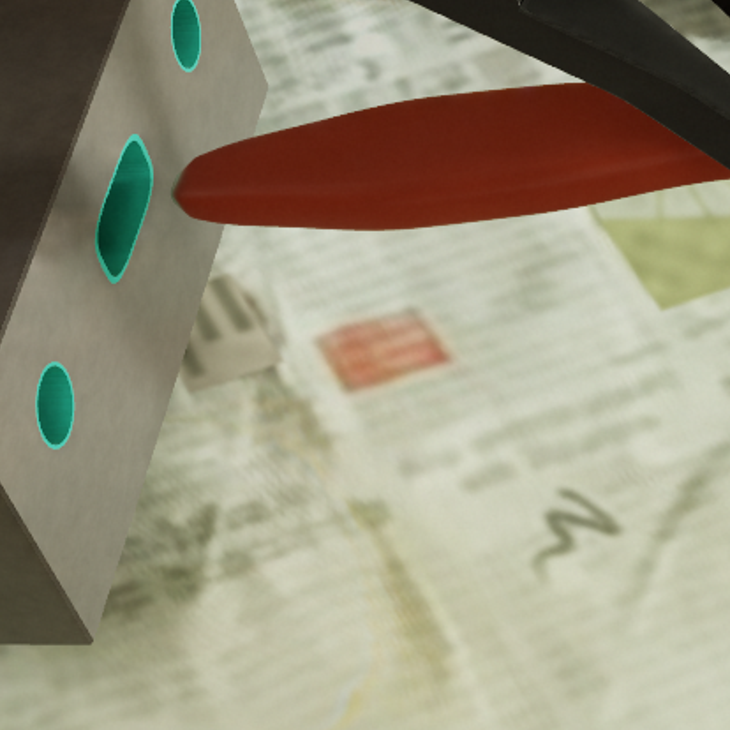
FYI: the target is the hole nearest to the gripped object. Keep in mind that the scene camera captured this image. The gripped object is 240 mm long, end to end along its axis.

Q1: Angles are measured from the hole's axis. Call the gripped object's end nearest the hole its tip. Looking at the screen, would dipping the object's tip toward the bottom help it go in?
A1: No

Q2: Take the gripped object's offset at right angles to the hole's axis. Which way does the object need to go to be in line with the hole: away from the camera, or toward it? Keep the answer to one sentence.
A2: It needs to go toward the camera.

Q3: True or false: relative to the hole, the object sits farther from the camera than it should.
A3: True

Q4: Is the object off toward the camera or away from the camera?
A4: away from the camera

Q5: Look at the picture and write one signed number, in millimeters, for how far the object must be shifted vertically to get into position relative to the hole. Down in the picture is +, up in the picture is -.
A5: +2.5 mm

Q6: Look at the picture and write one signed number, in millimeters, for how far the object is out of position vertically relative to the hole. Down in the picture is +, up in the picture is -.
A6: -2.5 mm

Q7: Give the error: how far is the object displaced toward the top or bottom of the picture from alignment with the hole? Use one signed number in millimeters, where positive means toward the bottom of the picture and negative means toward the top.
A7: -2.5 mm

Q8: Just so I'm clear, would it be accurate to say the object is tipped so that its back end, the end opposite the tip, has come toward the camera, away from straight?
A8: Yes
